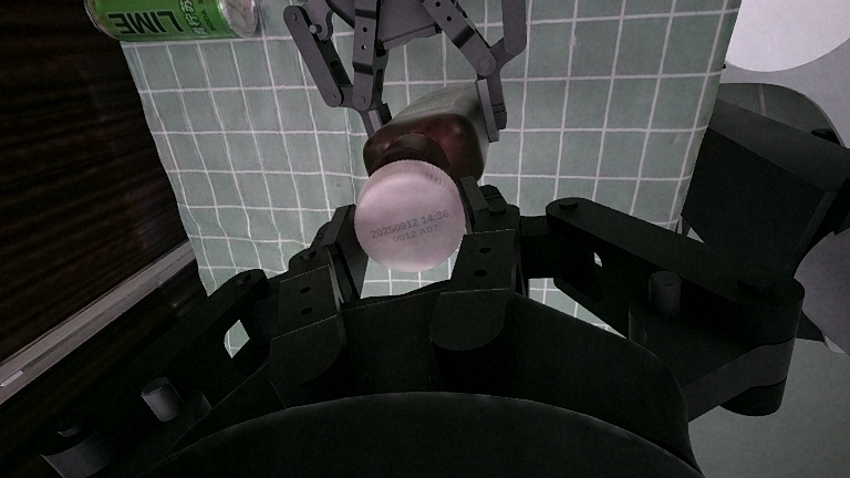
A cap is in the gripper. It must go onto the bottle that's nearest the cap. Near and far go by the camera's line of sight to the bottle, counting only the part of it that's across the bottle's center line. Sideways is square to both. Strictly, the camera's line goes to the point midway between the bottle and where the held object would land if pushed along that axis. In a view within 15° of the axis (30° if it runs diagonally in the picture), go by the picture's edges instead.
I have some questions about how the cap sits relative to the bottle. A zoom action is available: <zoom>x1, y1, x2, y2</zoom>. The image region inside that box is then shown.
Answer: <zoom>340, 90, 510, 260</zoom>
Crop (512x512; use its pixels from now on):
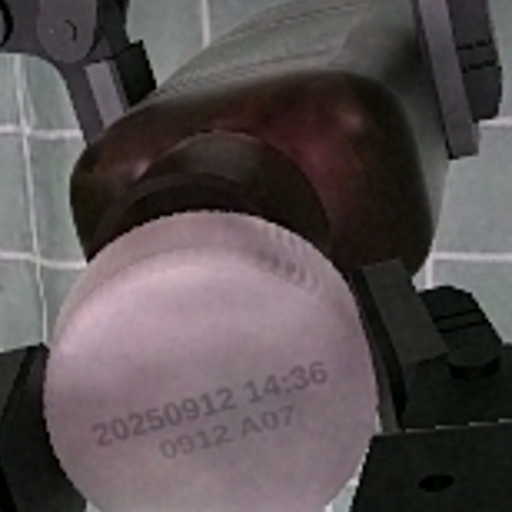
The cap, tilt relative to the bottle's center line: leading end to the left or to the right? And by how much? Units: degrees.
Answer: Left, 13 deg
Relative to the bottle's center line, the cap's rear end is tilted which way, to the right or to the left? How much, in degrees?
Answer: Right, 13 deg
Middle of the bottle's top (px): [197, 286]
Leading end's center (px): [210, 361]
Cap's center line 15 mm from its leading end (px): [212, 413]
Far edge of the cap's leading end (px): [139, 481]
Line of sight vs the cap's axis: 25 deg
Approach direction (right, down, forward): [0.19, -0.47, 0.86]
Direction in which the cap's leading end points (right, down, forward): [-0.05, -0.49, 0.87]
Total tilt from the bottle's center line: 14 deg
